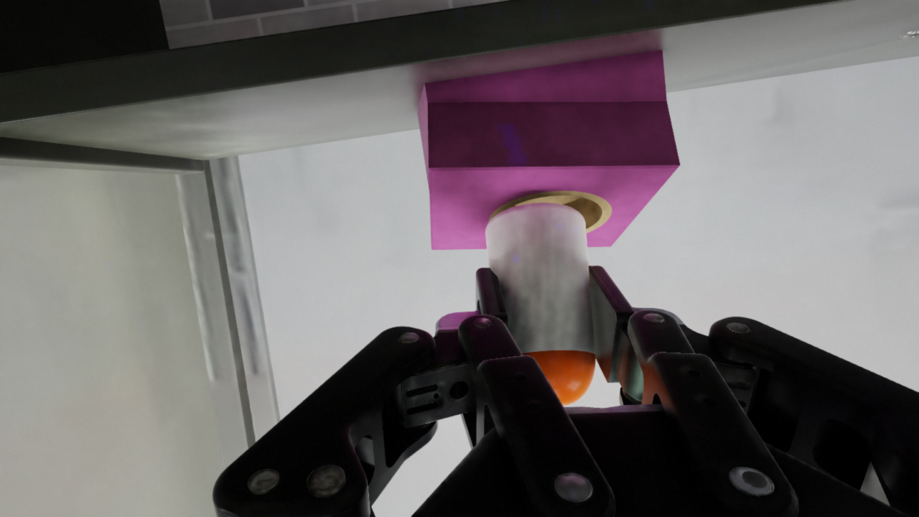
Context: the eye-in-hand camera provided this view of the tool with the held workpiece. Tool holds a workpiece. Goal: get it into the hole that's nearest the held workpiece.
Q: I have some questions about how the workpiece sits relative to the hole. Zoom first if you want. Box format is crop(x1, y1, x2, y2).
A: crop(390, 150, 730, 490)
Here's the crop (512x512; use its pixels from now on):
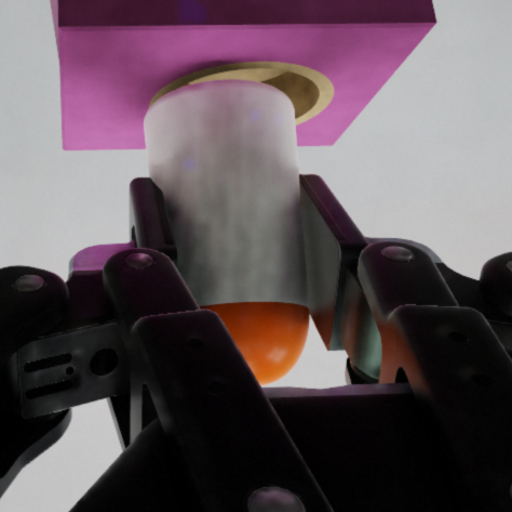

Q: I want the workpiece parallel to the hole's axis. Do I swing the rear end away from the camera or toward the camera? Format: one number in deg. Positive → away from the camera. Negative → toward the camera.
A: 0.6

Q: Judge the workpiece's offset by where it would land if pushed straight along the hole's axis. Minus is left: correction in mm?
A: 5.2 mm

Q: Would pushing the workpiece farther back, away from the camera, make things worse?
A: No

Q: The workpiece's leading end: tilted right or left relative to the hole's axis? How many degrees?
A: 0.0 deg

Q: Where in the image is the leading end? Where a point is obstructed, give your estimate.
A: (216, 108)

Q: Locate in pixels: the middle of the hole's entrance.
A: (239, 104)

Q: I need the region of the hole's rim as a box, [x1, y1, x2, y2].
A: [162, 68, 319, 134]

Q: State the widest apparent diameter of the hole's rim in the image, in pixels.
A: 157 px

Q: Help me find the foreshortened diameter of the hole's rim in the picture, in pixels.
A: 63 px

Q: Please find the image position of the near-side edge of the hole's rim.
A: (237, 69)

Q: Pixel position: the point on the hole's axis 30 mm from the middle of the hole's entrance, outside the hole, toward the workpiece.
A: (252, 227)

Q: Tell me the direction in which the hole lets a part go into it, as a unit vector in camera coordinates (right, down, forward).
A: [-0.03, -0.94, 0.35]

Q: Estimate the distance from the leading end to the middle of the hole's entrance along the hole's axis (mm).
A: 3.8 mm

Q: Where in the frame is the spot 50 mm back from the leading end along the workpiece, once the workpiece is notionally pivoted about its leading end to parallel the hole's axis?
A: (237, 333)

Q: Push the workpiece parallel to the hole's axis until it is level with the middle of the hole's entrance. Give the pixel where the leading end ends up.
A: (215, 93)
